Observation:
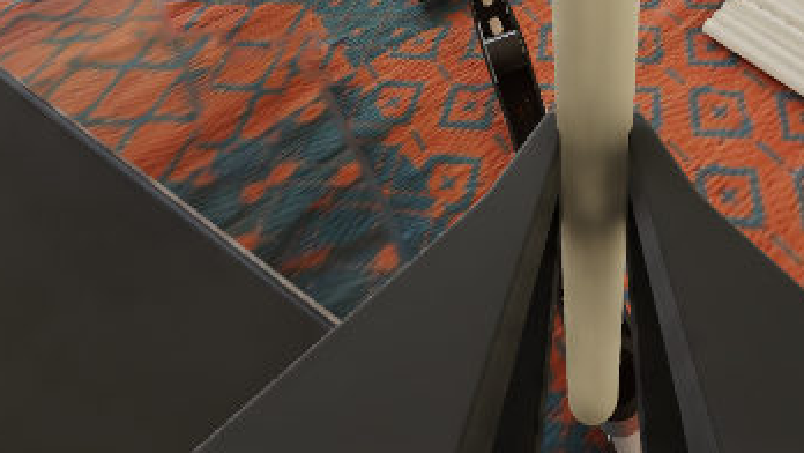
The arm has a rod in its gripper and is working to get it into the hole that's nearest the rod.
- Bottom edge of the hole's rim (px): (615, 407)
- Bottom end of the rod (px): (592, 394)
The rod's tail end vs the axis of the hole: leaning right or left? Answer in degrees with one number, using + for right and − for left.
4
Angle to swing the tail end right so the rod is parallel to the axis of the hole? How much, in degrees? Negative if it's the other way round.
-4
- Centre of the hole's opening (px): (615, 375)
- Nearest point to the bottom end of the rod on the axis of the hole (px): (615, 373)
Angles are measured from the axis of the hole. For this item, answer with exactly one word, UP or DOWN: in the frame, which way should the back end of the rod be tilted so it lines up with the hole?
DOWN
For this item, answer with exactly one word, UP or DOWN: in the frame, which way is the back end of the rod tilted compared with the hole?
UP
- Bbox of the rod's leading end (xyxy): [568, 366, 617, 425]
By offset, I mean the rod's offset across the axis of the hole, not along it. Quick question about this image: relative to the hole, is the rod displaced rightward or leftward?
It's displaced leftward.
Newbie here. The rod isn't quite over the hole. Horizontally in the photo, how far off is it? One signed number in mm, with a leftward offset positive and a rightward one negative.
+6 mm
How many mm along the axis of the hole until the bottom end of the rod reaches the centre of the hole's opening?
Can't tell exactly when looking along the axis: about 0 to 13 mm. A look from the side would settle it.
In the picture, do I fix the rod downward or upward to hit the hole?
Fix it upward in the picture.
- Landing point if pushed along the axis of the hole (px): (593, 396)
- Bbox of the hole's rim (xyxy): [591, 346, 640, 406]
